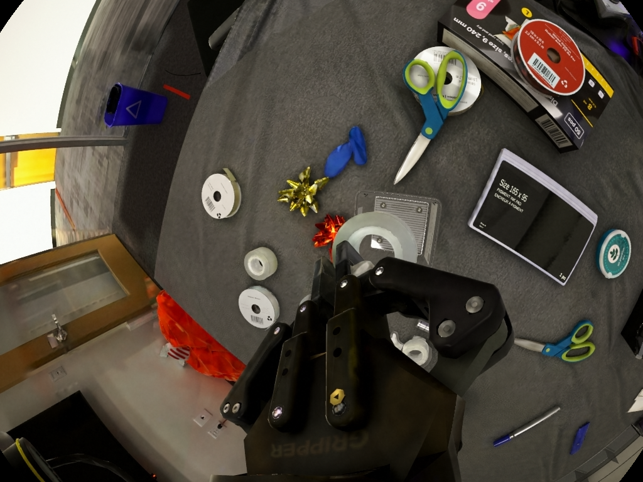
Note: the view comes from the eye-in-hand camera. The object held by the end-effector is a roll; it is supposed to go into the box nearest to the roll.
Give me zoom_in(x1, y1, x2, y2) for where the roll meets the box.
zoom_in(290, 120, 520, 350)
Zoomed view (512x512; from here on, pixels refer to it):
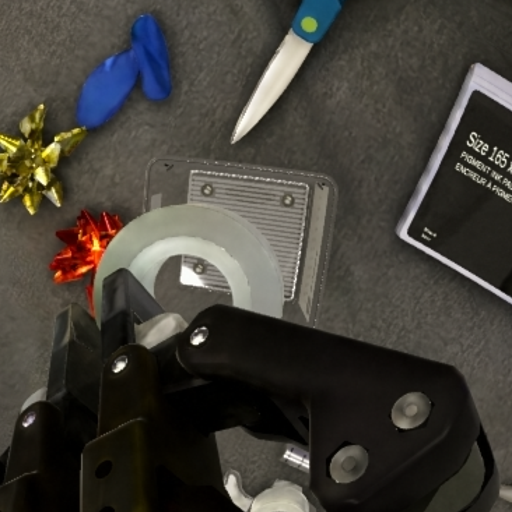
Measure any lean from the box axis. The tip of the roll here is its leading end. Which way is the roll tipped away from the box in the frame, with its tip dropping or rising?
dropping
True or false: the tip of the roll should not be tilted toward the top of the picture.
False
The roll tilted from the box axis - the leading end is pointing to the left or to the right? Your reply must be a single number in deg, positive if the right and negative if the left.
+1
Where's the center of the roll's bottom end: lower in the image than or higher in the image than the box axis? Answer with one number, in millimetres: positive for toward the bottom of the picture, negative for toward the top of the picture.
-17.9
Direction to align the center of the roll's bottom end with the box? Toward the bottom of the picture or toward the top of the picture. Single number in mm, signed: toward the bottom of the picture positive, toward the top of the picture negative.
+17.9
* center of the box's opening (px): (231, 260)
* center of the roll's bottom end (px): (196, 291)
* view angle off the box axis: 13°
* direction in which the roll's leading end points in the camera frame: [0.37, -0.13, 0.92]
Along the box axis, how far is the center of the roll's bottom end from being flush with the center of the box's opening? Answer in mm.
Can't tell exactly when looking along the axis: probably 102 to 134 mm. A side view would help.
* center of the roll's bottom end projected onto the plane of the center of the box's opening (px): (234, 226)
